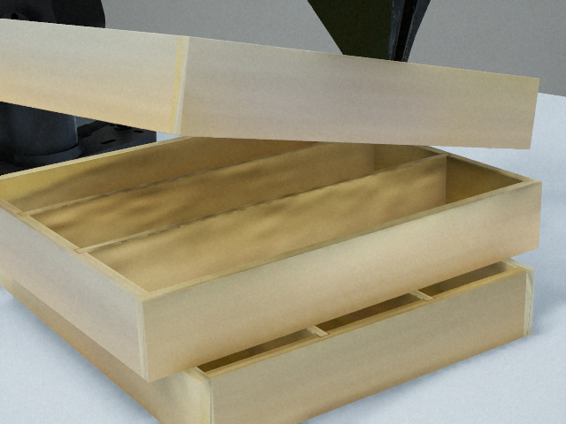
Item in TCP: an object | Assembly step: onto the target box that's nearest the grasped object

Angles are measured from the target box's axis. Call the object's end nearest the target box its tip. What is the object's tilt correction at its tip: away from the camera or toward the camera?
The tip needs 12° away from the camera.

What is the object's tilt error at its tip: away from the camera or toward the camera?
The tip is off by 12° toward the camera.

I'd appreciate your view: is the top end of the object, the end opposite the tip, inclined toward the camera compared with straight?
No

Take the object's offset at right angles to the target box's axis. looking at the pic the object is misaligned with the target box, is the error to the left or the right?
to the left

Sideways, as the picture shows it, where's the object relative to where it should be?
Too far left

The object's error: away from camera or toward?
Toward the camera.

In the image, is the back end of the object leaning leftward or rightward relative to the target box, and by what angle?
Rightward, 8°

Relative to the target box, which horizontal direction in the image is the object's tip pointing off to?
Left

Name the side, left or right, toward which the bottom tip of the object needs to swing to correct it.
right
